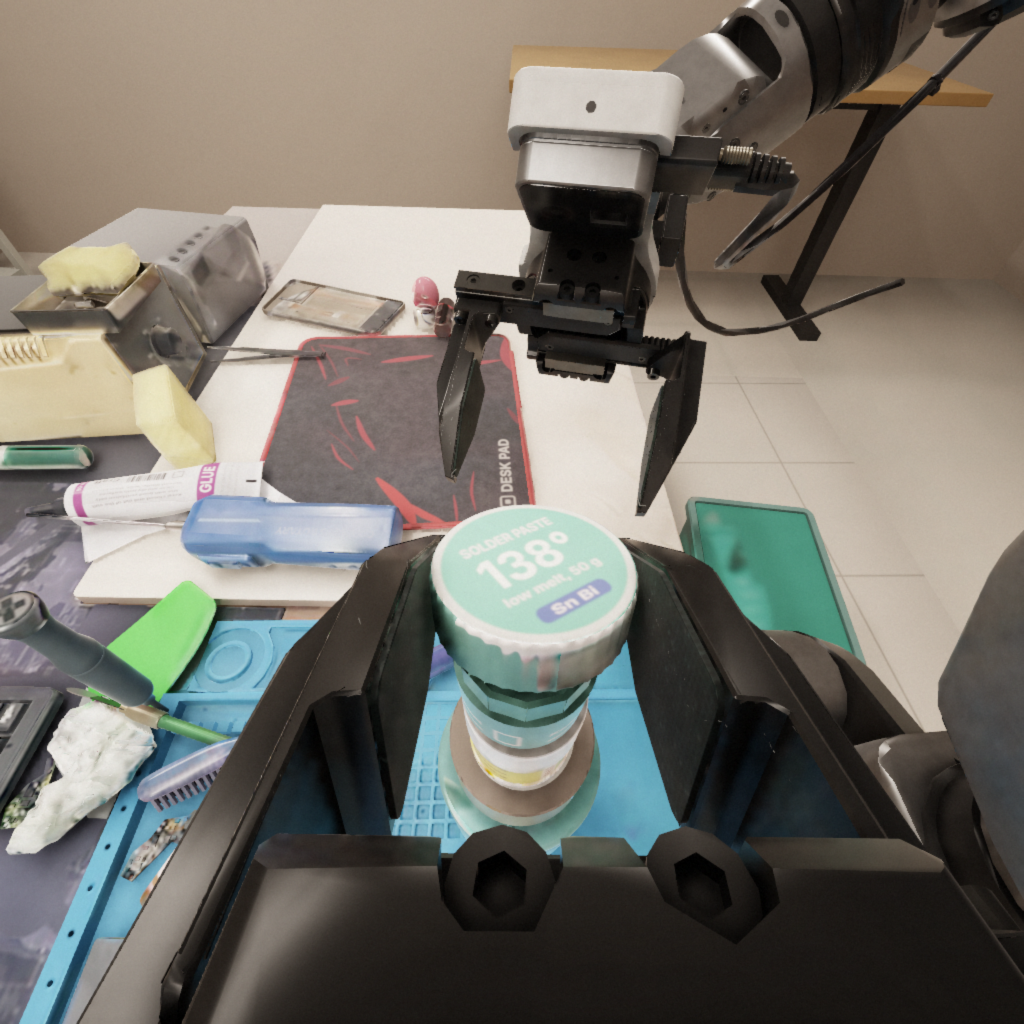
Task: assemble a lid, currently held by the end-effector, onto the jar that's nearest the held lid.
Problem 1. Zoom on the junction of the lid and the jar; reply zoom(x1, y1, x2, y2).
zoom(360, 500, 700, 840)
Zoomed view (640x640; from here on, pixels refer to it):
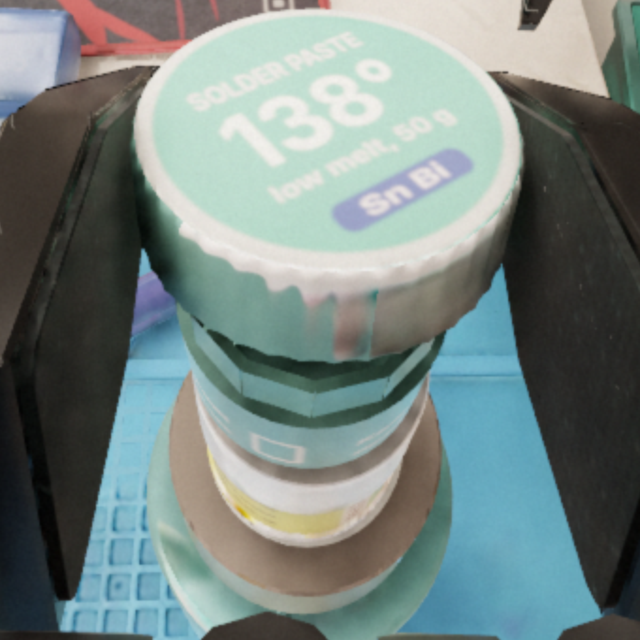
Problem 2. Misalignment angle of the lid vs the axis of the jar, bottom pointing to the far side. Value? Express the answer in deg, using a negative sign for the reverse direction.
-15
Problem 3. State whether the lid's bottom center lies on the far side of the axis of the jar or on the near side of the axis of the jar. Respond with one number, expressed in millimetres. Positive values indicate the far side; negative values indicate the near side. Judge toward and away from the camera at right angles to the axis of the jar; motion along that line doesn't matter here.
-1.7
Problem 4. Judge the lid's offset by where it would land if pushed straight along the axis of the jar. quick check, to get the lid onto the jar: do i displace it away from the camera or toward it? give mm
away from the camera, 1.7 mm
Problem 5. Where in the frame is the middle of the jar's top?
(316, 252)
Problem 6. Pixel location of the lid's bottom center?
(321, 203)
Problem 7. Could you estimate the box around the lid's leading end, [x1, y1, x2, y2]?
[137, 87, 505, 364]
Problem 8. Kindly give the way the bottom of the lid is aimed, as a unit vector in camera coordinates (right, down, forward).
[-0.03, 0.81, 0.58]
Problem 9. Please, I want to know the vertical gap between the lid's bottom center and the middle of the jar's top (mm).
15.3 mm
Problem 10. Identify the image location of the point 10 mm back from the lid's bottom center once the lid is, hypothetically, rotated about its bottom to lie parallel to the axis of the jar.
(326, 153)
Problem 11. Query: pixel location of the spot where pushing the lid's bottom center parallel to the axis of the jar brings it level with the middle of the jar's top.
(314, 265)
